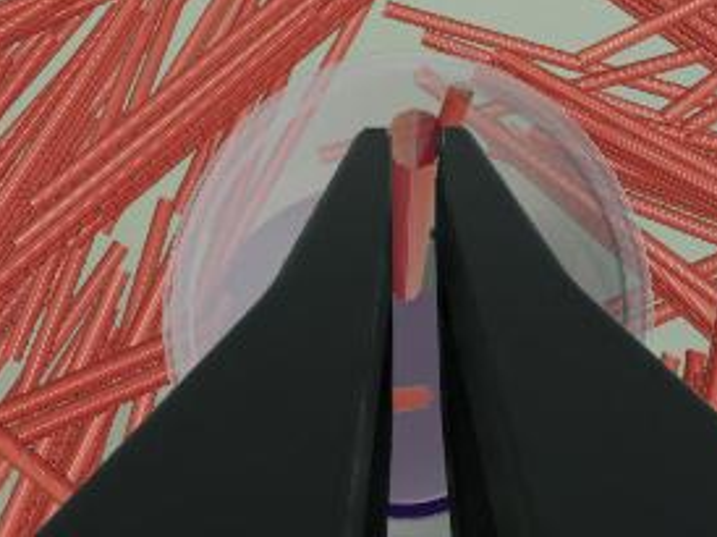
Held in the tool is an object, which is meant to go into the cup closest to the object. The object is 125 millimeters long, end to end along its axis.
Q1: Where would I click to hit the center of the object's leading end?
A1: [406, 285]

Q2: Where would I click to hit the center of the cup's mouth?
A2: [409, 285]

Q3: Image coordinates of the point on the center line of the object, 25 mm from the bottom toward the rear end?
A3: [407, 269]

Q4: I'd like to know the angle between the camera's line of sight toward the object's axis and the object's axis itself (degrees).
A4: 6

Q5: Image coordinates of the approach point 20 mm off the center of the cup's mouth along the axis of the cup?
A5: [410, 265]

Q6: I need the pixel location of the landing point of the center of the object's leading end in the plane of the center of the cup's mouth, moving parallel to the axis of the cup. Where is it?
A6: [406, 286]

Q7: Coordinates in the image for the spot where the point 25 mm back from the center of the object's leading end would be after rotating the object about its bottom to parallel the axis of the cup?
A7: [407, 260]

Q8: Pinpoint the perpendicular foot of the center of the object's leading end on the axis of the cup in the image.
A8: [409, 284]

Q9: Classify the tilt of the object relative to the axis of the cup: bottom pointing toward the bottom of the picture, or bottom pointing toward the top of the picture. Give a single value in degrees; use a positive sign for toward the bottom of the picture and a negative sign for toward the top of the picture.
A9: -3

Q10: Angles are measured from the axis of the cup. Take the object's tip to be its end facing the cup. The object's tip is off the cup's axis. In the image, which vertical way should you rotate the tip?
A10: Down
